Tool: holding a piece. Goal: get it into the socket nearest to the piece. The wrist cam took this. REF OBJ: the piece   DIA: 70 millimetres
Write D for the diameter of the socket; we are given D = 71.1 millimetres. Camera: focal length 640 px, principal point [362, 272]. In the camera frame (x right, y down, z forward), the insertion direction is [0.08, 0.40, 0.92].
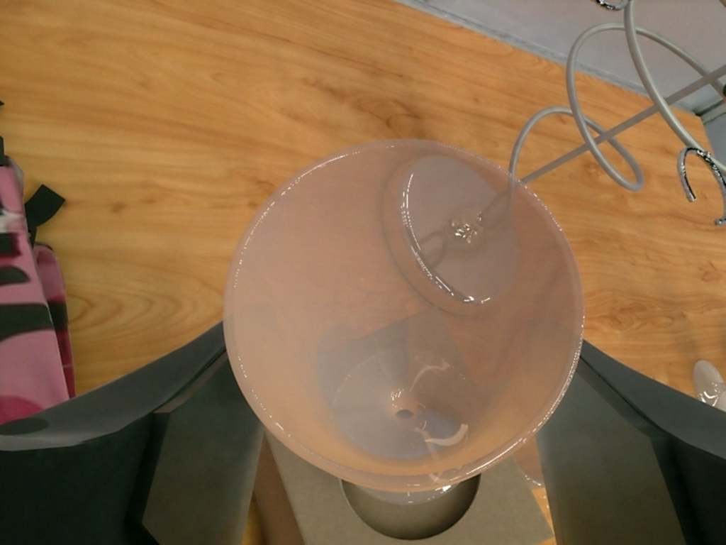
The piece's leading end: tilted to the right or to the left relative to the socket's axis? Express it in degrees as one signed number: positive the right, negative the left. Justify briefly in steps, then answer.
Leading end at [404, 423]
50 mm back along its center line: [404, 411]
If it were straight, that would be at [402, 400]
The difference has a component of 1.3 px to the right
At about 2.59 px/mm, that's 1.3 / 2.59 = 0.5 mm
Its back end leans asin(0.5 / 50) = 1° that way, so its leading end points to the left
So: -1
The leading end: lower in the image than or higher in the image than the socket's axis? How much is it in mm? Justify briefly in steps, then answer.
Leading end at [404, 423], socket at [408, 462]
Gap along the axis ≈ 30.1 mm
Pushed straight in, it lands at [405, 434]
Its miss has a component of 28.1 px toward the top of the picture
Scale that way ≈ 2.06 px/mm
Offset = 28.1 / 2.06 = 13.6 mm
So: higher, 13.6 mm
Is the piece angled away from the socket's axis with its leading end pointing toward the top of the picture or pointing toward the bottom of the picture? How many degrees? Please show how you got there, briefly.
Leading end at [404, 423]
50 mm back along its center line: [404, 411]
If it were straight, that would be at [402, 400]
The difference has a component of 11.3 px toward the bottom of the picture
At about 2.59 px/mm, that's 11.3 / 2.59 = 4.4 mm
Its back end leans asin(4.4 / 50) = 5° that way, so its leading end points toward the top of the picture
So: up, 5 degrees
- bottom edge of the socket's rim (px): [410, 540]
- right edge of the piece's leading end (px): [481, 422]
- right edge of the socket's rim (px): [481, 461]
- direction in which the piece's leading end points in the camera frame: [0.07, 0.31, 0.95]
